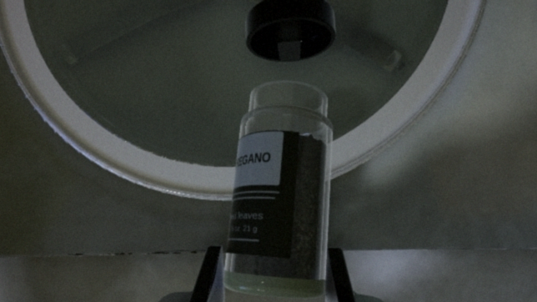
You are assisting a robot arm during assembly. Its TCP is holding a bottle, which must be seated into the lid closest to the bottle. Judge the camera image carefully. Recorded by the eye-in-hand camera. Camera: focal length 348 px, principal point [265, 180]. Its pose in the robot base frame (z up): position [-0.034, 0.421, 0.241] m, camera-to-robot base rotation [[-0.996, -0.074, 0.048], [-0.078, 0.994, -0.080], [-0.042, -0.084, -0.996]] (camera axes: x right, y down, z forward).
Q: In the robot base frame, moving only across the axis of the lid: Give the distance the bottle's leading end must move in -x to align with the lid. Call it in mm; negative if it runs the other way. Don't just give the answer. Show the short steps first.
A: Move right ≈ 2.4 mm, along [-0.99, -0.12, 0.05]
Move away from the camera ≈ 2.4 mm, along [-0.05, 0.01, -1.00]
x: 2.4 × -0.99 + 2.4 × -0.05 = -2.5 mm
So: 2.5
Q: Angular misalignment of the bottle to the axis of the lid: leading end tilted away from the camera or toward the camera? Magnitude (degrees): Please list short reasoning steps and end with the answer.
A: If it were straight, the bottle would be seen about 71° from end-on
It's seen about 64° from end-on
Its tail end leans 71 - 64 = 7° toward the camera, so its leading end points away from the camera
So: Away, 7°
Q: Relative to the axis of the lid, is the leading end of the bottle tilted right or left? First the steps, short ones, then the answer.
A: Leading end at [288, 99]
50 mm back along its center line: [280, 201]
If it were straight, that would be at [293, 202]
The difference has a component of 12.9 px left
At about 2.16 px/mm, that's 12.9 / 2.16 = 6.0 mm
Its tail end leans asin(6.0 / 50) = 7° that way, so its leading end points right
So: Right
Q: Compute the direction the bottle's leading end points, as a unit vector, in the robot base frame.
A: [-0.01, -0.99, -0.14]
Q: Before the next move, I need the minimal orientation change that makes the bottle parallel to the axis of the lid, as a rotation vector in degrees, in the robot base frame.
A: [-7, -1, 7]
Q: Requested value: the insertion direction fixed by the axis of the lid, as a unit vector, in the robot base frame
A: [0.12, -0.99, -0.02]
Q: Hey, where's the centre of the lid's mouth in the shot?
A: [290, 42]
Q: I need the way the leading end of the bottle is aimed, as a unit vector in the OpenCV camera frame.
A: [0.09, -0.97, 0.22]
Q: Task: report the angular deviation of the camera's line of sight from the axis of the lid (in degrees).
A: 63°
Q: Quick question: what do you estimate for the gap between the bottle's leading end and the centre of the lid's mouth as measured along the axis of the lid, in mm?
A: 30.3 mm
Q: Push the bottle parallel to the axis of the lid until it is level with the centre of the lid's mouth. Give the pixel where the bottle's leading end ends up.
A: [285, 40]
